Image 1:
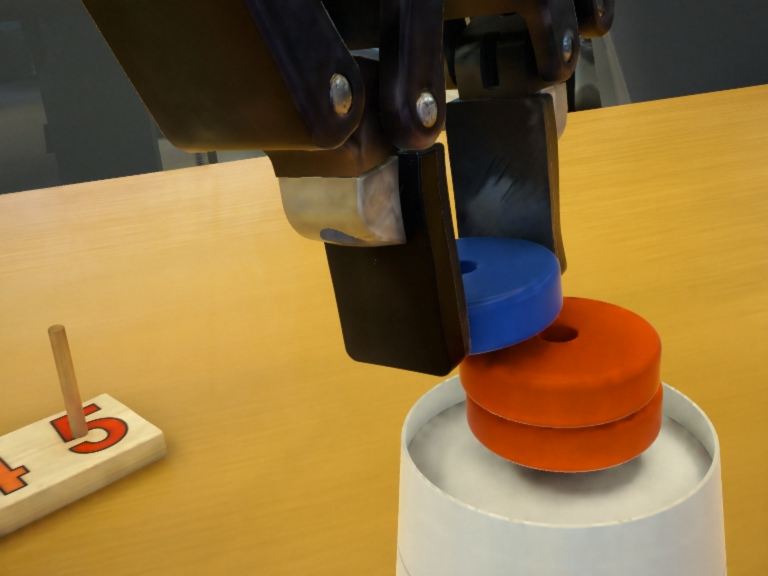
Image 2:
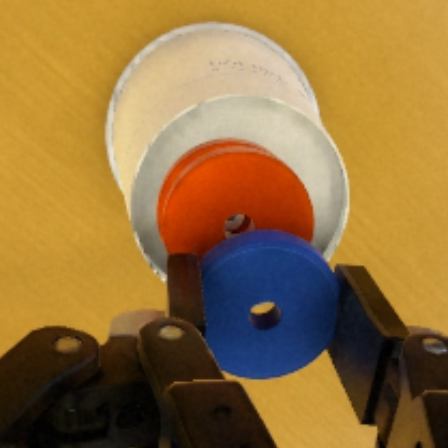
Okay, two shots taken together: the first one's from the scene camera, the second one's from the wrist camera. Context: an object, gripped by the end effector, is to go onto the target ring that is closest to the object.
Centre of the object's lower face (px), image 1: [463, 315]
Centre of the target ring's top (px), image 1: [557, 332]
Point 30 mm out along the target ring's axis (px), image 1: [557, 177]
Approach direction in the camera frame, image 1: [0.08, 0.92, 0.39]
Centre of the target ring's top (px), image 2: [239, 229]
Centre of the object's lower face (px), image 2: [259, 297]
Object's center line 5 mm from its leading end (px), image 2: [262, 306]
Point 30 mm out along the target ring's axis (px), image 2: [253, 272]
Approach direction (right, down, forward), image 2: [-0.02, -0.38, 0.93]
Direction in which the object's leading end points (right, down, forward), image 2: [-0.03, -0.45, 0.89]
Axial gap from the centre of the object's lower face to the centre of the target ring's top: 3.1 mm
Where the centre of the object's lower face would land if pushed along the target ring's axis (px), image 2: [257, 292]
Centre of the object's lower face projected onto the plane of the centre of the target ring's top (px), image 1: [464, 330]
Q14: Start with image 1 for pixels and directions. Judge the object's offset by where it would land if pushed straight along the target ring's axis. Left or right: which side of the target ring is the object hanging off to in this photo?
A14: left
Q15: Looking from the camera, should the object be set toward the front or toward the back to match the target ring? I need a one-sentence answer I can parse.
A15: It should be set toward the front.
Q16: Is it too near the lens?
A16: No
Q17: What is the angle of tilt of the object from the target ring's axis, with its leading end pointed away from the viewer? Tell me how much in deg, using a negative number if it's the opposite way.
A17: -1
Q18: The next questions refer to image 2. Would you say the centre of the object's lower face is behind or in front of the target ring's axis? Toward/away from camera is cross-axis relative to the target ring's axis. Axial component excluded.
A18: Behind
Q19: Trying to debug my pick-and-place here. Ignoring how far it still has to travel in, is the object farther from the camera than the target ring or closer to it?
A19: Farther
